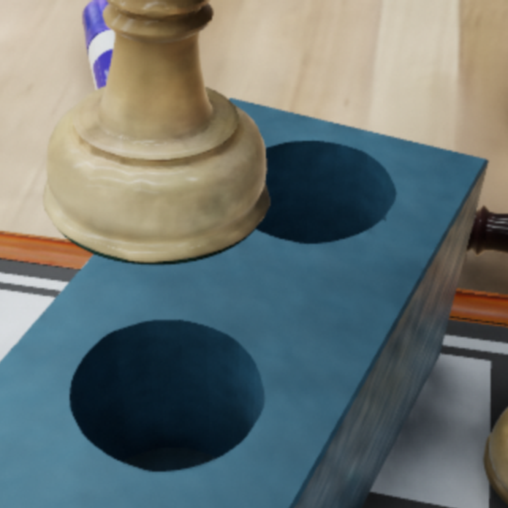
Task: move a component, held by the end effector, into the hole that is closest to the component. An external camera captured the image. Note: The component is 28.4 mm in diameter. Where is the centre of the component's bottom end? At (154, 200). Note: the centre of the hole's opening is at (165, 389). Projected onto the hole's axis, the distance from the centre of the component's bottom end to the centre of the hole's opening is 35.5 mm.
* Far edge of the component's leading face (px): (149, 143)
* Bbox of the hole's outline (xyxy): [69, 319, 264, 471]
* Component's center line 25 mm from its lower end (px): (159, 15)
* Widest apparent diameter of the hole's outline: 195 px
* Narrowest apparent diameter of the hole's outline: 151 px
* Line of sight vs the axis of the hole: 38 degrees
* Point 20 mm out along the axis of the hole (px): (158, 300)
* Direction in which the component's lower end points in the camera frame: [0.07, 0.77, 0.63]
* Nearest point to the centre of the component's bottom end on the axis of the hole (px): (152, 216)
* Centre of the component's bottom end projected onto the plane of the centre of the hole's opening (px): (166, 374)

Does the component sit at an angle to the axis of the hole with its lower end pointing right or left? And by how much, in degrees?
Left, 5 degrees

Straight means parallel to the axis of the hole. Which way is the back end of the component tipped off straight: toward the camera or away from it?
The back end is tipped away from the camera.

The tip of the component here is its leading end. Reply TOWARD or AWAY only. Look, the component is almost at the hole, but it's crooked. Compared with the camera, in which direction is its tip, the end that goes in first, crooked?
TOWARD

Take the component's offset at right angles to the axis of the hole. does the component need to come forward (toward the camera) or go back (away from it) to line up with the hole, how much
forward, 3.0 mm
